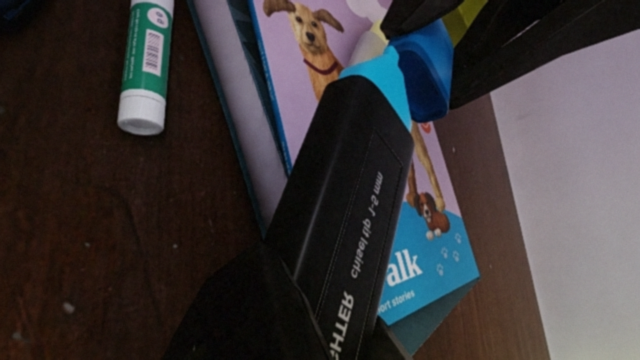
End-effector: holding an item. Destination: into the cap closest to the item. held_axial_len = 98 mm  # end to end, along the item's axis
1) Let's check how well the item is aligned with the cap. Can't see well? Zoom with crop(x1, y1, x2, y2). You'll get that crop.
crop(310, 0, 490, 180)
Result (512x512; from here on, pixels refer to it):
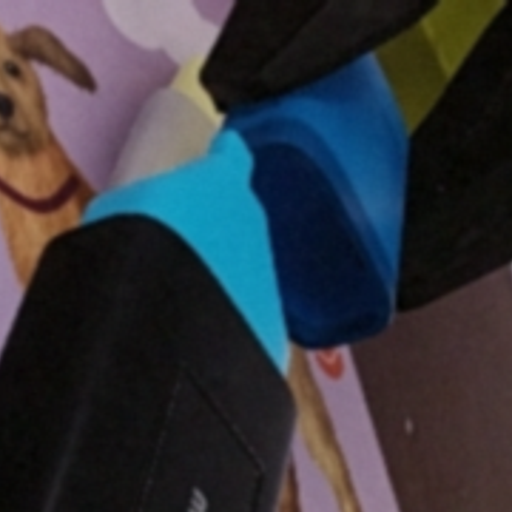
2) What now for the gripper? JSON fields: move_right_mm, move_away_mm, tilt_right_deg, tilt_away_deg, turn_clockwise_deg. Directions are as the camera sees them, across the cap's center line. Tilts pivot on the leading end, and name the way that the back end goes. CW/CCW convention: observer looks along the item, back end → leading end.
{"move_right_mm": 8.9, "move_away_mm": 14.2, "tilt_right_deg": 0, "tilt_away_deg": -6, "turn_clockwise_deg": 0}
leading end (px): (235, 144)
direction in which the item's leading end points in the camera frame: [0.29, -0.81, 0.51]
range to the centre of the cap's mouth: 12.3 cm
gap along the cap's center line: 4.5 mm
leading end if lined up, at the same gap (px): (291, 281)
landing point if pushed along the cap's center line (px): (243, 118)
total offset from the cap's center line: 16.7 mm
